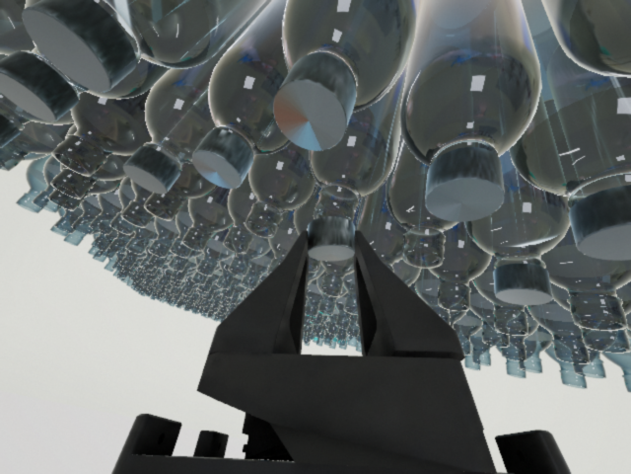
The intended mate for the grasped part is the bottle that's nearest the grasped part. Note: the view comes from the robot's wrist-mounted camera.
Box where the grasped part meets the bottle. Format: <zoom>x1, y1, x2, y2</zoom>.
<zoom>290, 180, 390, 280</zoom>
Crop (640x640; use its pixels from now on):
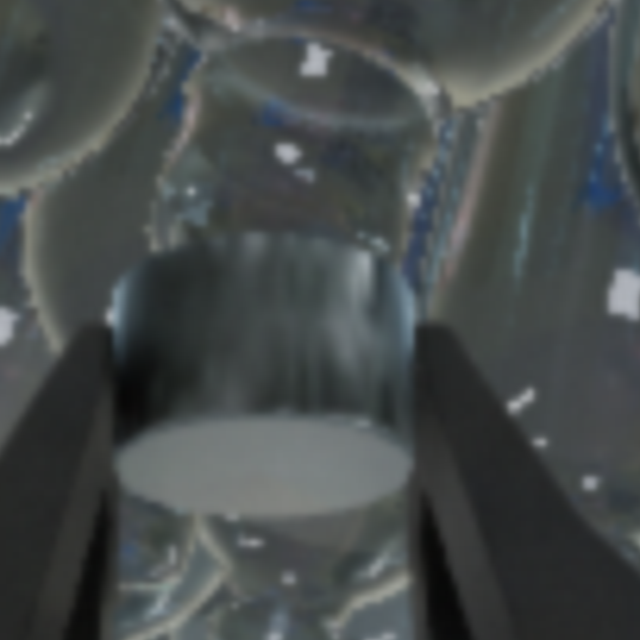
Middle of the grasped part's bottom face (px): (261, 302)
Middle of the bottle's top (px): (268, 262)
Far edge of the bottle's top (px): (250, 323)
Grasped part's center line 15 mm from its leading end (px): (263, 451)
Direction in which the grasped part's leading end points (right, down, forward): [0.02, -0.92, 0.40]
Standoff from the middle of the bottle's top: 5 mm
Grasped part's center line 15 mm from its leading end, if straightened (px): (221, 440)
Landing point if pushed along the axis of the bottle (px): (273, 263)
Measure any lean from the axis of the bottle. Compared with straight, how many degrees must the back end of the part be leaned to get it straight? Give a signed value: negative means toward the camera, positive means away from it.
-4°
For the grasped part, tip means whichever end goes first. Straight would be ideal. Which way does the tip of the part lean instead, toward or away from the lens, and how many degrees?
Toward the lens, 4°
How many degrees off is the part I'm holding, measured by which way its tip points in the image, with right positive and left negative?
-15°
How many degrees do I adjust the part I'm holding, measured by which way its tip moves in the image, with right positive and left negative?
15°
